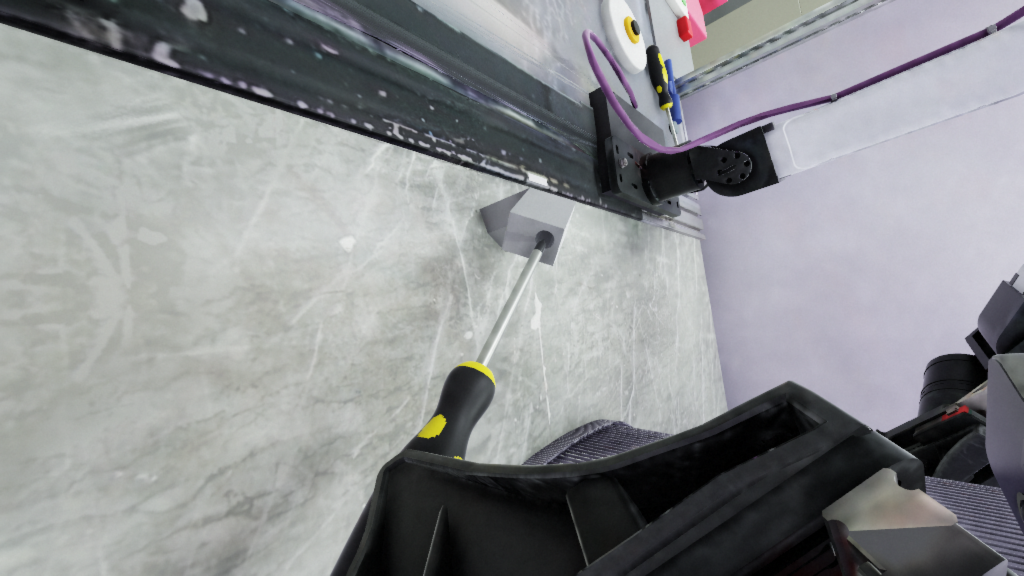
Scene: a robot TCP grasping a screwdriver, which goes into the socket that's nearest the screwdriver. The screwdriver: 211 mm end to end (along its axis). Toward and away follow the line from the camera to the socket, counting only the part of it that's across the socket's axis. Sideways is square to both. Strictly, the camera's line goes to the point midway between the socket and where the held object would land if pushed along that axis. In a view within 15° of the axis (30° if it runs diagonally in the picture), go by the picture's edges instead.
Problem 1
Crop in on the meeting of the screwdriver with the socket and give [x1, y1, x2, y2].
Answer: [490, 200, 590, 300]
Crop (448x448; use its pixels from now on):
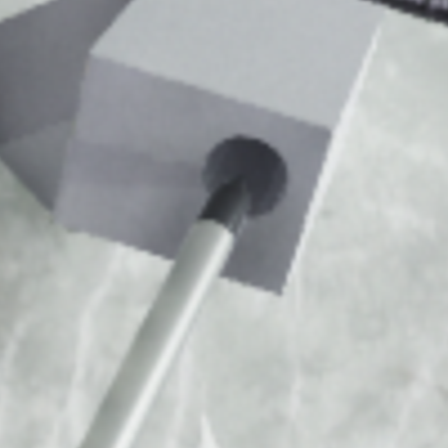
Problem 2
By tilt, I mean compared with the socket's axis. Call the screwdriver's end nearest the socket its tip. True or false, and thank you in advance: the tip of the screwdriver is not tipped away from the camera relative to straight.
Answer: True
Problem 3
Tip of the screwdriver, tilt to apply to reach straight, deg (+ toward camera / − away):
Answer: -15°
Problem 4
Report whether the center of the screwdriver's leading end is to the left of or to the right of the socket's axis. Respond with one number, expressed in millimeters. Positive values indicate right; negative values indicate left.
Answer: -0.5
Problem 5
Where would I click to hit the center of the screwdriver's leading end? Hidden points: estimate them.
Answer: [241, 177]
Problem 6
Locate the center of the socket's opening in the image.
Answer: [245, 177]
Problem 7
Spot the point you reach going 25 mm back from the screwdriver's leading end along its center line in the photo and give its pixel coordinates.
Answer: [185, 290]
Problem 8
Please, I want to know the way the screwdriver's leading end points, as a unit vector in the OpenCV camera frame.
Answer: [0.33, -0.65, 0.68]
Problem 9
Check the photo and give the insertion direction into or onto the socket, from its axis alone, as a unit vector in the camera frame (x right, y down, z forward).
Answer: [0.26, -0.47, 0.85]
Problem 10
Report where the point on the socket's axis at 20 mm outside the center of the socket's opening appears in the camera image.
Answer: [215, 234]
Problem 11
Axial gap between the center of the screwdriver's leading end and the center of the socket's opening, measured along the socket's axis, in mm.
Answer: 0.8 mm
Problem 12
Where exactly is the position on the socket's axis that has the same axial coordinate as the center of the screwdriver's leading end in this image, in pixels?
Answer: [244, 179]
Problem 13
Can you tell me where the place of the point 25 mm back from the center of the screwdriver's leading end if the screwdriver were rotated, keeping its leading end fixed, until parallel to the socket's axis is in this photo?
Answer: [203, 251]
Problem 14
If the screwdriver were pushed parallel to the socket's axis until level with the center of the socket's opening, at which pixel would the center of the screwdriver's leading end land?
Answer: [242, 175]
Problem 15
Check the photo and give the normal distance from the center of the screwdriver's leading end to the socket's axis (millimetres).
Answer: 0.5
